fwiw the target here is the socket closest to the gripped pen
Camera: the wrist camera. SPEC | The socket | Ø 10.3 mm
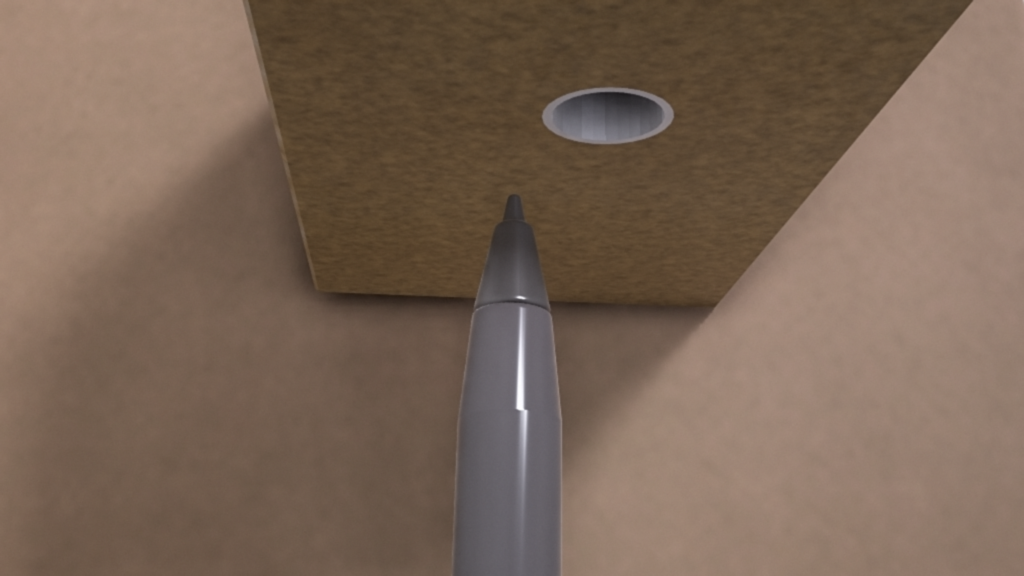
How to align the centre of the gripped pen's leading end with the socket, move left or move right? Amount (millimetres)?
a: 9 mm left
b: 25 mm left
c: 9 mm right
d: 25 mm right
c
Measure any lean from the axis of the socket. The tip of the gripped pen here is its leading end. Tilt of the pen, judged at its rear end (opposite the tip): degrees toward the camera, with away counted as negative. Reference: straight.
3°
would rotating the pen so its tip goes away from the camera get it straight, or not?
no
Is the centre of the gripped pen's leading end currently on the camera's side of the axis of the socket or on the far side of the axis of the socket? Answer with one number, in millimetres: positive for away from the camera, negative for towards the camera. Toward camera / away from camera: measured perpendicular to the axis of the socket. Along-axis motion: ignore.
5
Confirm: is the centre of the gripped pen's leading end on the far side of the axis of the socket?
Yes
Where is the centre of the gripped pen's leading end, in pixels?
[514, 193]
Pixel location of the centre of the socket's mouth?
[607, 117]
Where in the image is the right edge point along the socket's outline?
[664, 117]
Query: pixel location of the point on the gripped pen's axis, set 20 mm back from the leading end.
[510, 399]
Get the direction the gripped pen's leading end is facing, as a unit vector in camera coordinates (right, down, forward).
[0.02, -0.94, 0.34]
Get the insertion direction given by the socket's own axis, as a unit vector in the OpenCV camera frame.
[0.02, -0.95, 0.30]
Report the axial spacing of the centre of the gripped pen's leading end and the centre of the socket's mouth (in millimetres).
6
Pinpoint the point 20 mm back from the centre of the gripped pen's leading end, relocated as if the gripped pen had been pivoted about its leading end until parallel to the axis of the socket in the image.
[510, 402]
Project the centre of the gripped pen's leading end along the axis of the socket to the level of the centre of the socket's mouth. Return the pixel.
[515, 139]
